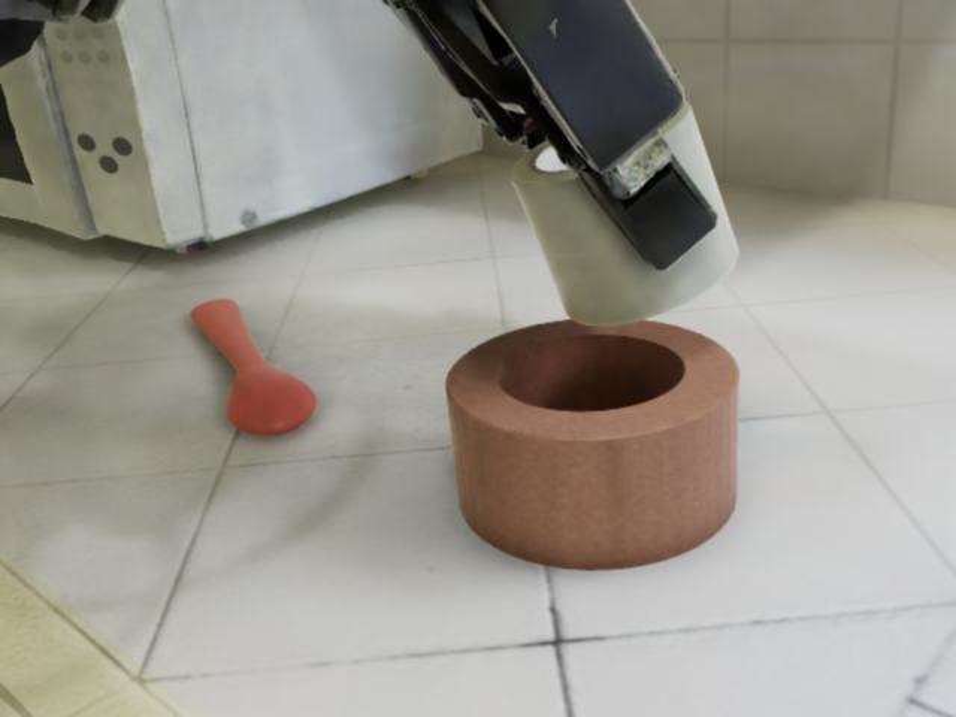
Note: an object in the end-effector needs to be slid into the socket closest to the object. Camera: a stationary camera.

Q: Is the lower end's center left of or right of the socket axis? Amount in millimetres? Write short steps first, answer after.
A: Lower end at (649, 279), socket at (589, 369)
Gap along the axis ≈ 21.3 mm
Pushed straight in, it lands at (651, 341)
Its miss has a component of 62.5 px right
Scale that way ≈ 3.19 px/mm
Offset = 62.5 / 3.19 = 19.6 mm
So: right, 19.6 mm

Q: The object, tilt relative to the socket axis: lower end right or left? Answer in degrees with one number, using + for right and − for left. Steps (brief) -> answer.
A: Lower end at (649, 279)
10 mm back along its center line: (639, 251)
If it were straight, that would be at (649, 249)
The difference has a component of 9.8 px left
At about 3.25 px/mm, that's 9.8 / 3.25 = 3.0 mm
Its tail end leans asin(3.0 / 10) = 17° that way, so its lower end points right
So: 17

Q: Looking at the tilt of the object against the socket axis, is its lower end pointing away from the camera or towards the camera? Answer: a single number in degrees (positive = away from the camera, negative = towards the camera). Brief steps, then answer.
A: Lower end at (649, 279)
10 mm back along its center line: (639, 251)
If it were straight, that would be at (649, 249)
The difference has a component of 0.6 px towards the camera
At about 0.97 px/mm, that's 0.6 / 0.97 = 0.6 mm
Its tail end leans asin(0.6 / 10) = 3° that way, so its lower end points away from the camera
So: 3

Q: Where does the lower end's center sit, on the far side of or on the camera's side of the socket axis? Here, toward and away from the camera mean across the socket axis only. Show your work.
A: Lower end at (649, 279), socket at (589, 369)
Gap along the axis ≈ 21.3 mm
Pushed straight in, it lands at (651, 341)
Its miss has a component of 26.0 px away from the camera
Scale that way ≈ 1.26 px/mm
Offset = 26.0 / 1.26 = 20.6 mm
So: far side
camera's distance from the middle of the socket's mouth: 30.4 cm
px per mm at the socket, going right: 3.3
